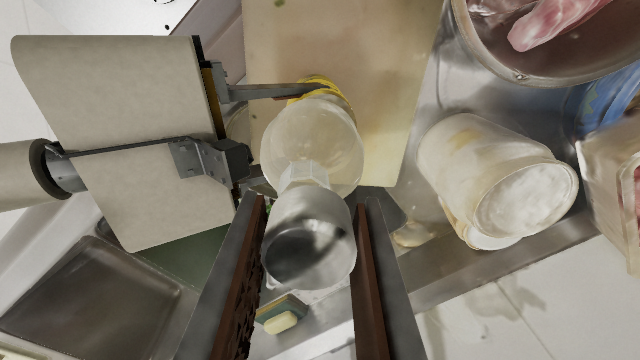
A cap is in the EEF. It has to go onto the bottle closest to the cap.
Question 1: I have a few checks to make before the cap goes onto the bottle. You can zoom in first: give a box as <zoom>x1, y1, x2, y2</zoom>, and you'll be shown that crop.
<zoom>240, 130, 390, 280</zoom>
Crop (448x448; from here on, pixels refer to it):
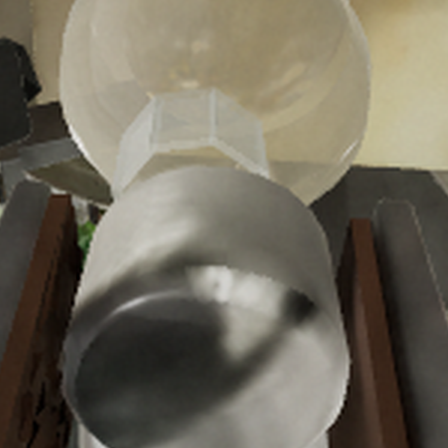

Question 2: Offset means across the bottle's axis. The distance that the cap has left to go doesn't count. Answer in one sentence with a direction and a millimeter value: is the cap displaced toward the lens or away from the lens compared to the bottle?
It is displaced 3.4 mm toward the lens.

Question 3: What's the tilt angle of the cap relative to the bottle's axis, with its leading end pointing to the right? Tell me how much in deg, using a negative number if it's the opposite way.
+1

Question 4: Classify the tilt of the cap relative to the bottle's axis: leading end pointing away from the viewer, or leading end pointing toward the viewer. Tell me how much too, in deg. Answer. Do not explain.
1 degree away
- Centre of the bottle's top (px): (193, 207)
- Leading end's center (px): (210, 269)
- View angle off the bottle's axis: 35 degrees
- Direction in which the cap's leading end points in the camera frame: [-0.01, -0.50, 0.87]

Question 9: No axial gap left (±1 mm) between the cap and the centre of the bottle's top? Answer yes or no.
No
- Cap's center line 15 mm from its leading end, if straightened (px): (209, 360)
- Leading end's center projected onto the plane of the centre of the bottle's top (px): (210, 189)
